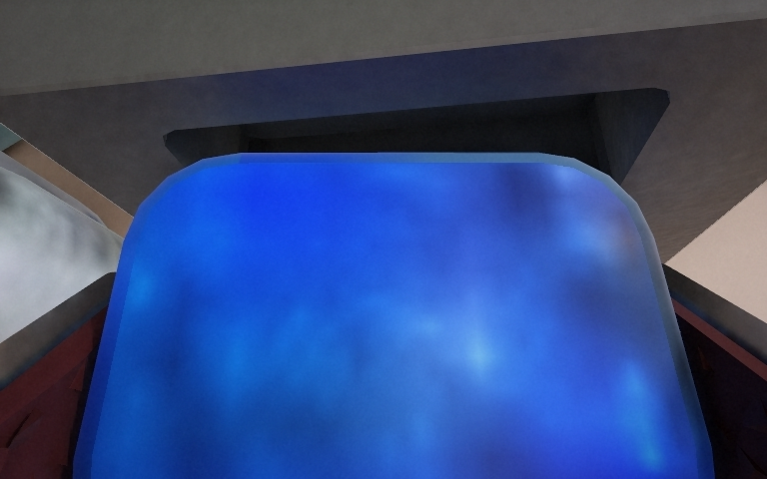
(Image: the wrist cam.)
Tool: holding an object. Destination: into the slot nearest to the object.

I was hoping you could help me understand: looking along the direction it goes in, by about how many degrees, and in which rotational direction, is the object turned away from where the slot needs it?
8° clockwise

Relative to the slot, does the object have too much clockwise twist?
Yes.

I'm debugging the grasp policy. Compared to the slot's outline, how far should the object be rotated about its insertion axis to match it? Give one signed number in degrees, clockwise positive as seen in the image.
-8°

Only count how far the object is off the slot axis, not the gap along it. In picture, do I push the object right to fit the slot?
Yes

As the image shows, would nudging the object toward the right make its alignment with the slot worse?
No
